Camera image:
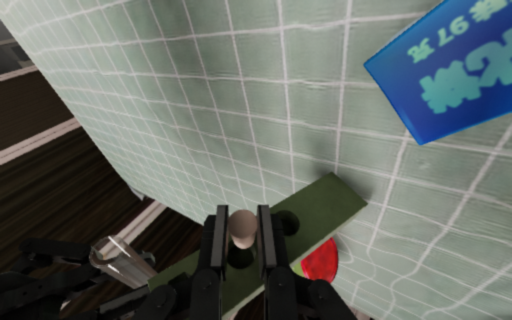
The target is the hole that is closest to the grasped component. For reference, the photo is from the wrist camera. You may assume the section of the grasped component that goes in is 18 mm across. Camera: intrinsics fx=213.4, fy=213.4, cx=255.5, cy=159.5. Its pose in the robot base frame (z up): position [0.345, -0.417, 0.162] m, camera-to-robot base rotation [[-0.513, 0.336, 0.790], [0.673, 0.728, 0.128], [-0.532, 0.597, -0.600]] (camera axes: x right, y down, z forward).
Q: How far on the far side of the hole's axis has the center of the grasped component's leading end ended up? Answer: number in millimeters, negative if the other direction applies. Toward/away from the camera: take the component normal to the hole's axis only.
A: +8.6
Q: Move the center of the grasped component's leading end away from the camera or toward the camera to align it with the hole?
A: Toward
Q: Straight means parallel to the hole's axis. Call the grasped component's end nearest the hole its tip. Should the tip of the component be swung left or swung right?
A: It should be swung left.
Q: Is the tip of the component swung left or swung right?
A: It's swung right.
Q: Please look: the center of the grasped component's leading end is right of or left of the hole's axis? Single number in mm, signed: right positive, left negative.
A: +1.7
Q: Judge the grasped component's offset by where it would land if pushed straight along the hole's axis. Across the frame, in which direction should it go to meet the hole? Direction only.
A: left
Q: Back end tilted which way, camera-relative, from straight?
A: Toward the camera.
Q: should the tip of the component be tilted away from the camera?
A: no
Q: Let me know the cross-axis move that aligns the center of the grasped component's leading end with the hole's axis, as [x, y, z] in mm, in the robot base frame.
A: [-1.4, 2.3, 8.3]
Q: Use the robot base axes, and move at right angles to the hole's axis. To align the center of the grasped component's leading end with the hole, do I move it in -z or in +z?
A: +z
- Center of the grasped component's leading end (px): (243,237)
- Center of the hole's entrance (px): (240,252)
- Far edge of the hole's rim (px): (241,237)
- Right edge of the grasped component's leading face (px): (254,238)
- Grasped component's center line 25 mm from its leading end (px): (242,224)
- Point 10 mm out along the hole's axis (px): (240,247)
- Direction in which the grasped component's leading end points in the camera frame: [-0.01, 0.63, 0.77]
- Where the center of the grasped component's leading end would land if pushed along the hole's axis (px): (243,240)
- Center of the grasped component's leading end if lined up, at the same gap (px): (240,249)
